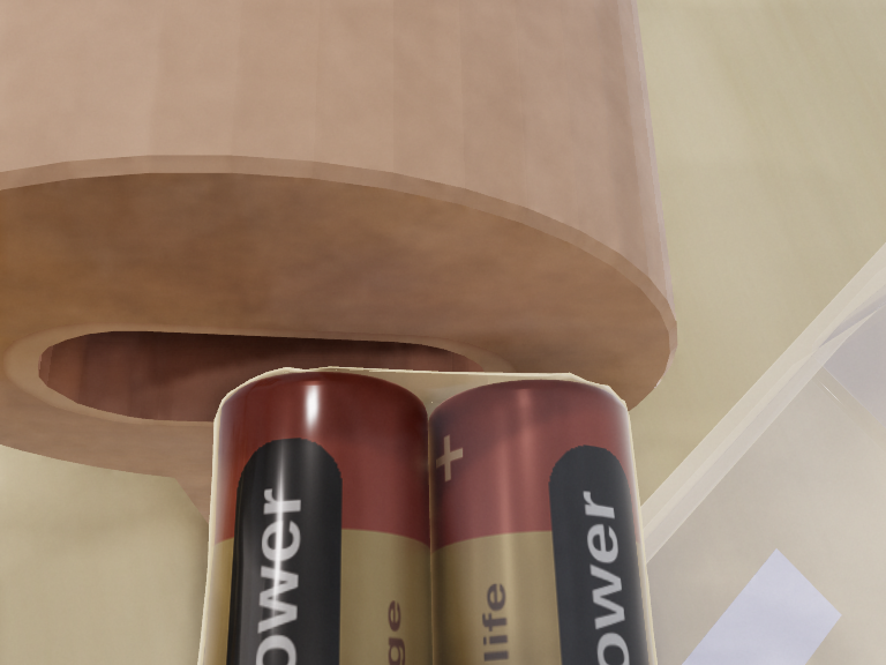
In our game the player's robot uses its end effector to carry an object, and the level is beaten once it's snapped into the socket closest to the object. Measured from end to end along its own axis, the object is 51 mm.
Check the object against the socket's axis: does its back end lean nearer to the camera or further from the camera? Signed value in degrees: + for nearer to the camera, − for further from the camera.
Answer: +1.2
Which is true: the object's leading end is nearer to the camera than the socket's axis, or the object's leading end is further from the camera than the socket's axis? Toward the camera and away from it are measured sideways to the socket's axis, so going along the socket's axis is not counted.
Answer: Nearer
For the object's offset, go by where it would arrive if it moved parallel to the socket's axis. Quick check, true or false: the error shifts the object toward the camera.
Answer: True
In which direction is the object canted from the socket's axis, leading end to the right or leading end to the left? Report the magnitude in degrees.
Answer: Left, 0.3°
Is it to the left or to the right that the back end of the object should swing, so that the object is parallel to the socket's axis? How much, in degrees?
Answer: Left, 0.3°
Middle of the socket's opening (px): [271, 385]
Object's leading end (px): [429, 391]
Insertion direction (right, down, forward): [-0.02, -0.92, 0.39]
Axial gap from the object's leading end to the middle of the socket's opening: 2.4 mm
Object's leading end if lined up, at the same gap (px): [269, 415]
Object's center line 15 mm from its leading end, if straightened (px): [432, 612]
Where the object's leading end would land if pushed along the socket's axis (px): [428, 359]
